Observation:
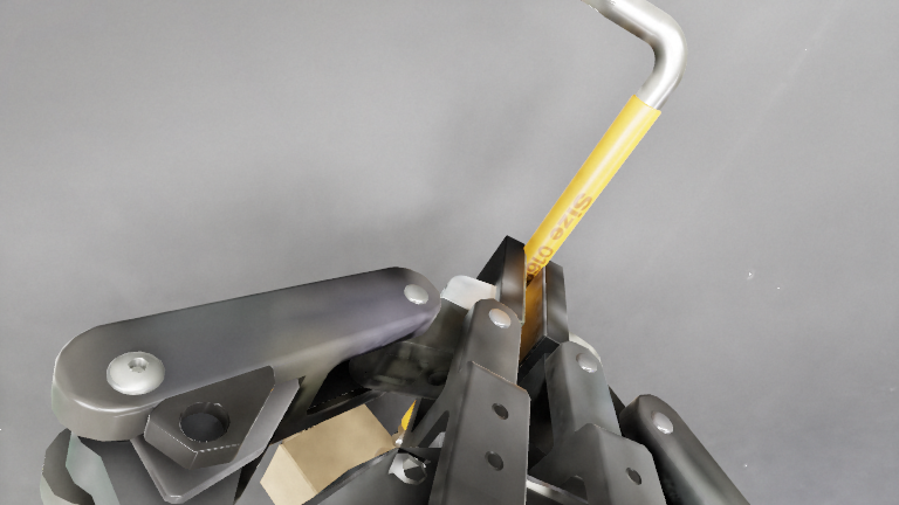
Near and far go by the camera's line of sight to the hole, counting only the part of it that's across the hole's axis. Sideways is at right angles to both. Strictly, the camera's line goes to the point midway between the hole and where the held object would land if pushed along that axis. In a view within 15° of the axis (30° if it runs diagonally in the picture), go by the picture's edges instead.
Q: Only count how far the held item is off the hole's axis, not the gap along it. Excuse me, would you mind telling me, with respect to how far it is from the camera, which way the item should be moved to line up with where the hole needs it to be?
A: Nearer the camera
